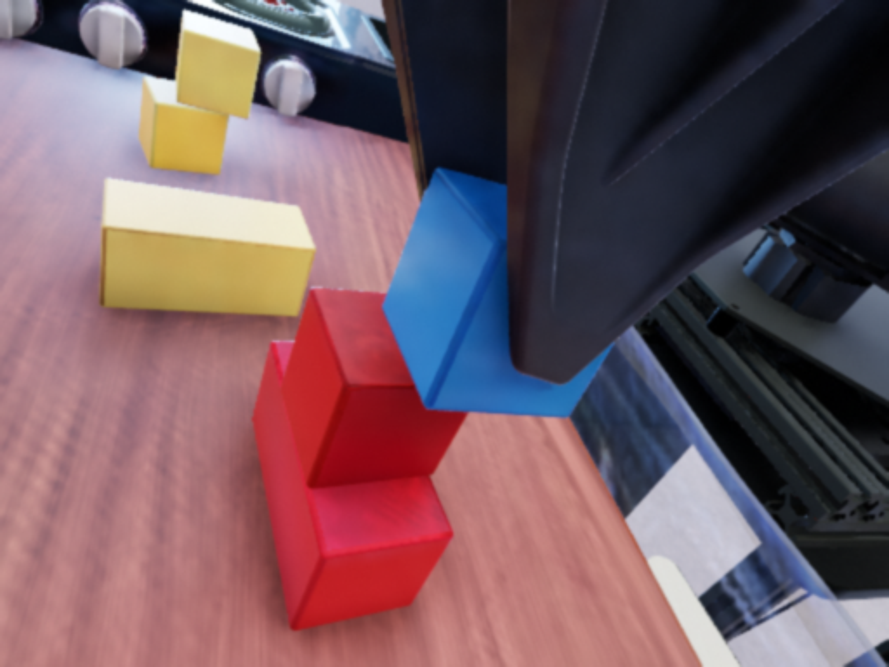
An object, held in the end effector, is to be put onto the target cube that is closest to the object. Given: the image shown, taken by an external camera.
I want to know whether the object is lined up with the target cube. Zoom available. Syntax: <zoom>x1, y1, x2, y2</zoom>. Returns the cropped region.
<zoom>200, 137, 730, 667</zoom>
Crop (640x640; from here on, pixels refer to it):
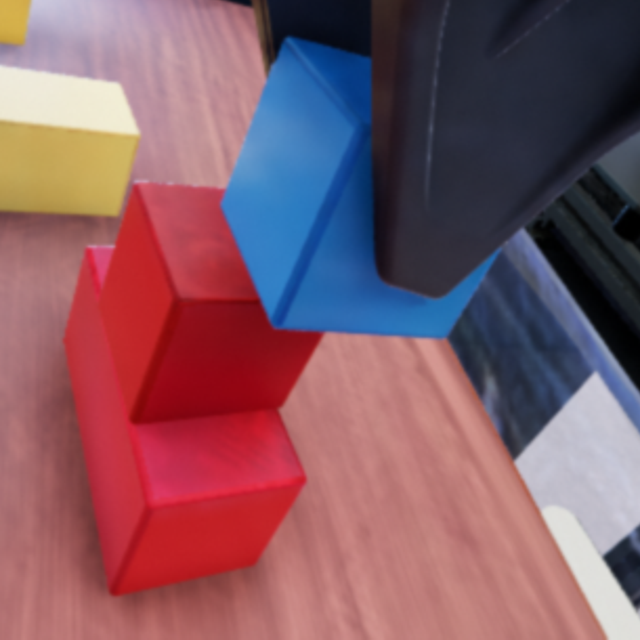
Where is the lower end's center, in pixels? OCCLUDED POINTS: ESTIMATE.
[326, 271]
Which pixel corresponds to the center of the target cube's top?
[238, 238]
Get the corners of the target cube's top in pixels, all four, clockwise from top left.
[131, 178], [286, 190], [350, 300], [174, 302]
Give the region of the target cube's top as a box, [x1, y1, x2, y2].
[131, 178, 350, 302]
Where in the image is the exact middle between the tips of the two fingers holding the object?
[353, 223]
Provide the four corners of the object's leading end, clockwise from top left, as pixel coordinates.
[216, 205], [366, 228], [447, 342], [270, 331]
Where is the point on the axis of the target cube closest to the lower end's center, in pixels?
[251, 207]
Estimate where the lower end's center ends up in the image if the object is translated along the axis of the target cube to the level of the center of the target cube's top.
[311, 301]
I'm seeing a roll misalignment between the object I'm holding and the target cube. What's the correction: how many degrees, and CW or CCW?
5° CCW
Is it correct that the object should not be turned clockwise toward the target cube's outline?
Yes
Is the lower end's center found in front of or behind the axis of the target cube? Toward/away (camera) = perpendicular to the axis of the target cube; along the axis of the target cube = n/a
in front
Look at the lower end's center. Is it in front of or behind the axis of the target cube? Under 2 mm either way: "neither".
in front
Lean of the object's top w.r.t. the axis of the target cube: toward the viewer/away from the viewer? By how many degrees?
away, 5°
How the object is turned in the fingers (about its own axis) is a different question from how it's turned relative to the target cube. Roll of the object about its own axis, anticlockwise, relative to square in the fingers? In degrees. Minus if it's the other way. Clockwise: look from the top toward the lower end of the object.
-6
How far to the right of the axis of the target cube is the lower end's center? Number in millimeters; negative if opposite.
14.9
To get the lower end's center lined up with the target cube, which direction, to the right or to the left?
left
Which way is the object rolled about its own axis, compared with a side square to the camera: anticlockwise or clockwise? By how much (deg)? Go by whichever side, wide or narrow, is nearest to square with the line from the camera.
anticlockwise, 35°
